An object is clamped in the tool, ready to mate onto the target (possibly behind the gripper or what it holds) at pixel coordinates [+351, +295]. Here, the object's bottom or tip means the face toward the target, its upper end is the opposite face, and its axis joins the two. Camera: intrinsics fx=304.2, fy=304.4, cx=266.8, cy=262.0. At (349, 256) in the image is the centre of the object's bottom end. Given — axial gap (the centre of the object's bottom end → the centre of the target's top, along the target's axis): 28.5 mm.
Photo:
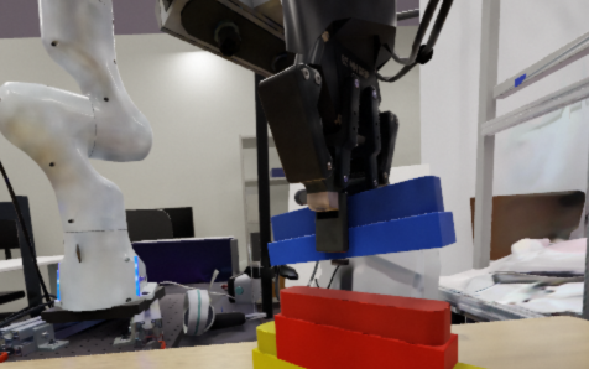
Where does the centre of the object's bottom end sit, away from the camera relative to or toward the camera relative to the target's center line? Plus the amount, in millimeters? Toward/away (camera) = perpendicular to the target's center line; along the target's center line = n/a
Hard to tell from this view: somewhere between 6 mm toward and 11 mm away. I'd look again from closer, or from another side.
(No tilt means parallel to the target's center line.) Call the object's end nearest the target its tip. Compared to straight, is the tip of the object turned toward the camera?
Yes
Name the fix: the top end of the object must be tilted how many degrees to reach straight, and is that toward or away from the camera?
2.6 degrees toward the camera
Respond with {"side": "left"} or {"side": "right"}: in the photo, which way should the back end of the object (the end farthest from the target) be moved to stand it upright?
{"side": "right"}
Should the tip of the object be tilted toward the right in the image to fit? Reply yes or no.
no
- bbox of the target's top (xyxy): [279, 285, 449, 310]
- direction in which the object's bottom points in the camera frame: [0.16, 0.99, 0.04]
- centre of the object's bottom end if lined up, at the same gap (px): (349, 256)
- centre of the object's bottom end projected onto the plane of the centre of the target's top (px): (350, 295)
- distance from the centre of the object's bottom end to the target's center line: 1 mm
